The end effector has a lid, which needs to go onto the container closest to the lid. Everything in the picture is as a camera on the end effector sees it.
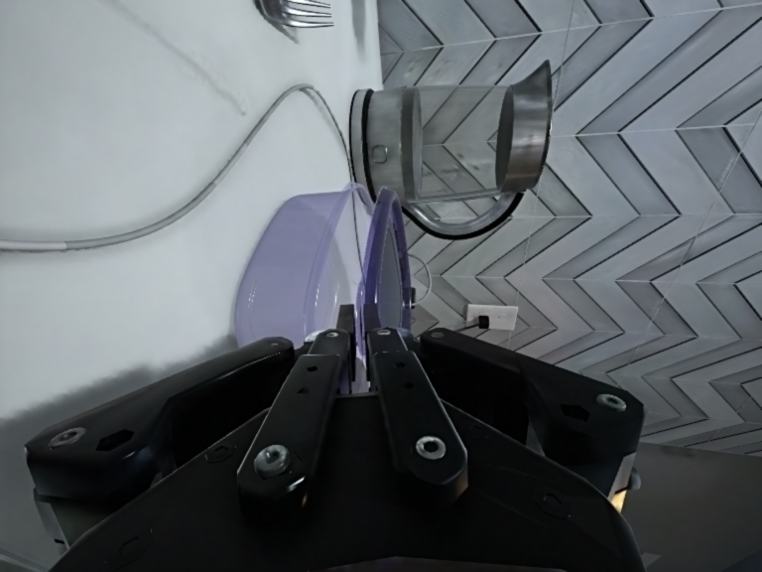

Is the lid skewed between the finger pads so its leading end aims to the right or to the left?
left
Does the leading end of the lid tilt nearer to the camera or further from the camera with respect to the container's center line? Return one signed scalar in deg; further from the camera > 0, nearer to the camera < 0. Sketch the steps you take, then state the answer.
If it were straight, the lid would be seen about 79° from end-on
It's seen about 80° from end-on
Its rear end leans 80 - 79 = 1° further from the camera, so its leading end points nearer to the camera
Answer: -1
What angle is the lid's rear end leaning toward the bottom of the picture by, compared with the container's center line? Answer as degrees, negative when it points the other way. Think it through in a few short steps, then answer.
Leading end at [389, 303]
10 mm back along its center line: [400, 302]
If it were straight, that would be at [400, 303]
The difference has a component of 0.7 px toward the top of the picture
At about 1.17 px/mm, that's 0.7 / 1.17 = 0.6 mm
Its rear end leans asin(0.6 / 10) = 3° that way, so its leading end points toward the bottom of the picture
Answer: -3
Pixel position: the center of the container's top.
[363, 302]
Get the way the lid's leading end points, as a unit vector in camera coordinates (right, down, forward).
[-0.98, 0.03, 0.20]
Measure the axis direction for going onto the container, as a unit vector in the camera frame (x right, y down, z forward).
[-0.98, -0.03, 0.22]
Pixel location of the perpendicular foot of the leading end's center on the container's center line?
[385, 303]
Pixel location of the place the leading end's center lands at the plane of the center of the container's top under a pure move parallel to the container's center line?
[368, 302]
